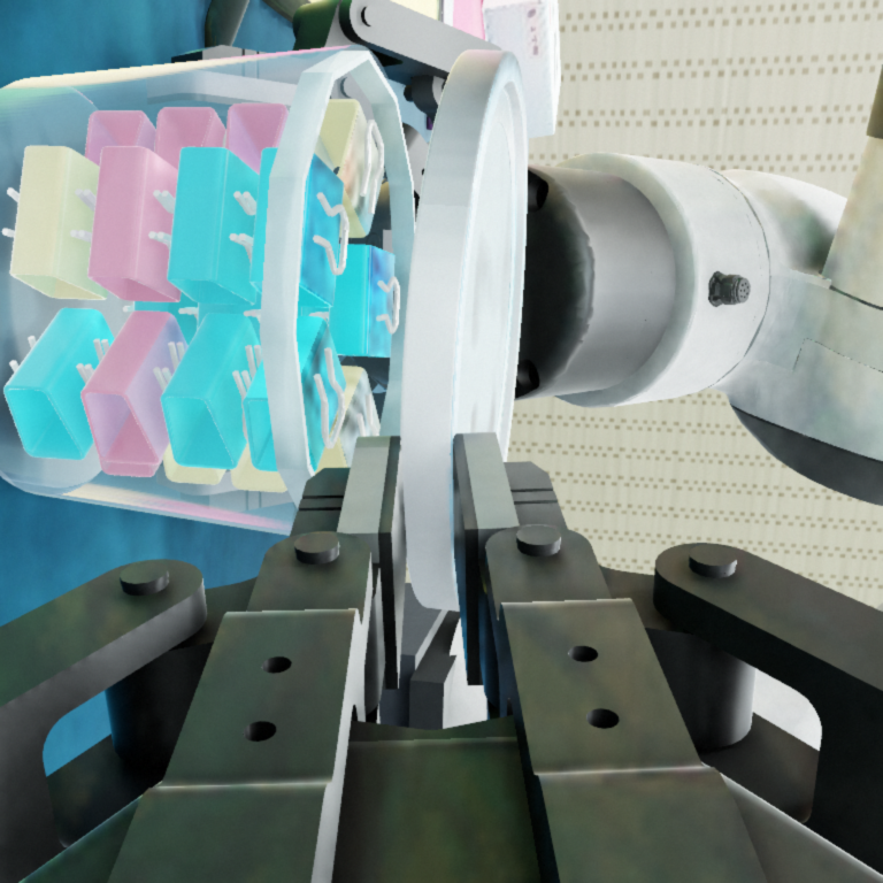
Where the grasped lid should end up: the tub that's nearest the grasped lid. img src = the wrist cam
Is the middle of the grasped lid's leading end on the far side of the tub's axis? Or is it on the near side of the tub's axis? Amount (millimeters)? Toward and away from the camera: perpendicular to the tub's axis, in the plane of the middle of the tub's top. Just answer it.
7 mm to the near side

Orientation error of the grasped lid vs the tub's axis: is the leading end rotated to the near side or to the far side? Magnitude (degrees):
2° to the near side

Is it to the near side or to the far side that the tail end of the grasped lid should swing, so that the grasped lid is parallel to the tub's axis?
Near side

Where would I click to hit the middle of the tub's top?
(370, 303)

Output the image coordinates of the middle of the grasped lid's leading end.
(456, 336)

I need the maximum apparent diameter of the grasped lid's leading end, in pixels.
560

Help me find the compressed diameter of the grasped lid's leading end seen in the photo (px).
84

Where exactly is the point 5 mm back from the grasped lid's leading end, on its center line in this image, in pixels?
(481, 338)

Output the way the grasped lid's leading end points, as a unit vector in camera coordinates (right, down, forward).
[-0.98, -0.09, 0.15]

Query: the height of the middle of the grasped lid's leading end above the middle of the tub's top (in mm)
19

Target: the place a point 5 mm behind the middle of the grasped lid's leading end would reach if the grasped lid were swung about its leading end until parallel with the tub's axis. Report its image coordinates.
(481, 338)

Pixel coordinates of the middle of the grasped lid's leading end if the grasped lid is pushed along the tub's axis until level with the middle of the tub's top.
(360, 333)
